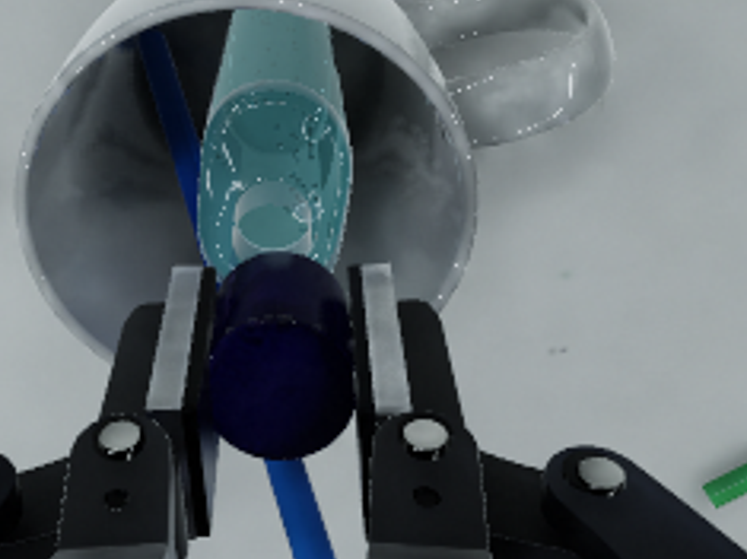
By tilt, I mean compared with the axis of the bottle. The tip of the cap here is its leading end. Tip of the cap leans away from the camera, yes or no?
Yes

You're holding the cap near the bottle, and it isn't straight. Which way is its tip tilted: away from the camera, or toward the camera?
away

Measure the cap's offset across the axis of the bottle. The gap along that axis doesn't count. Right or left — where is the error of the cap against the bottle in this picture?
Right

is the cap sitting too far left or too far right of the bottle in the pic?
too far right
